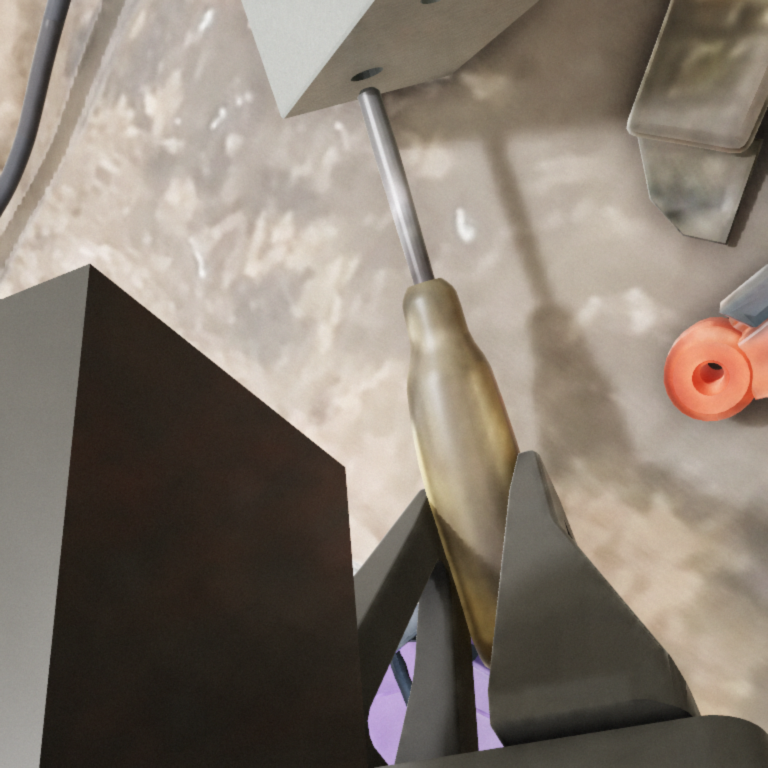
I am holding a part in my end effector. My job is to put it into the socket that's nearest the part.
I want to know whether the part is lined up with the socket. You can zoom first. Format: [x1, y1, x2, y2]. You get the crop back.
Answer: [250, 50, 470, 270]
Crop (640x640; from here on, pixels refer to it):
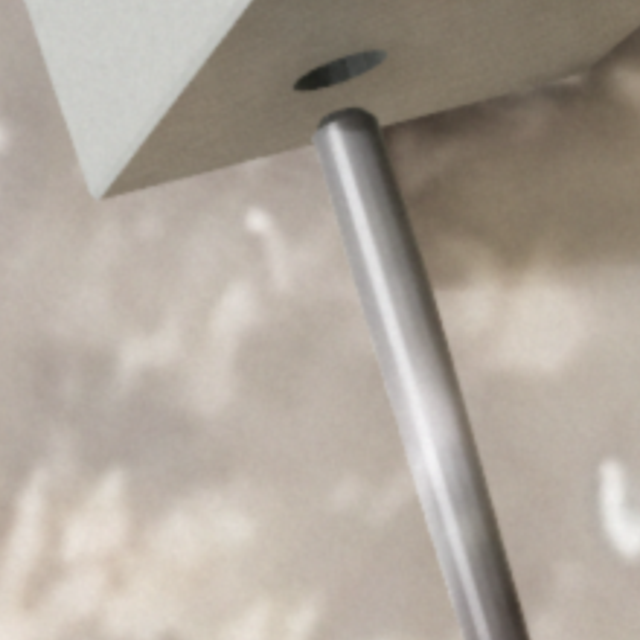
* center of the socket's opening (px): (339, 70)
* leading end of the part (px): (340, 115)
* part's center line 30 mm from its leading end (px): (478, 562)
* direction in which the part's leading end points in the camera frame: [-0.30, -0.95, -0.03]
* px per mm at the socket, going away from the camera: 3.6
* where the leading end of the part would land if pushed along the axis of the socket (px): (327, 74)
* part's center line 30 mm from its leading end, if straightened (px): (488, 561)

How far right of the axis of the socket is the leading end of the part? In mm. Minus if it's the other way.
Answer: -0.8

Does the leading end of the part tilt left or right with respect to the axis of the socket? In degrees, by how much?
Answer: right, 1°

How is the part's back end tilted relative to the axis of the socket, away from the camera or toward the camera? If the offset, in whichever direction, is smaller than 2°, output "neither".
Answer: toward
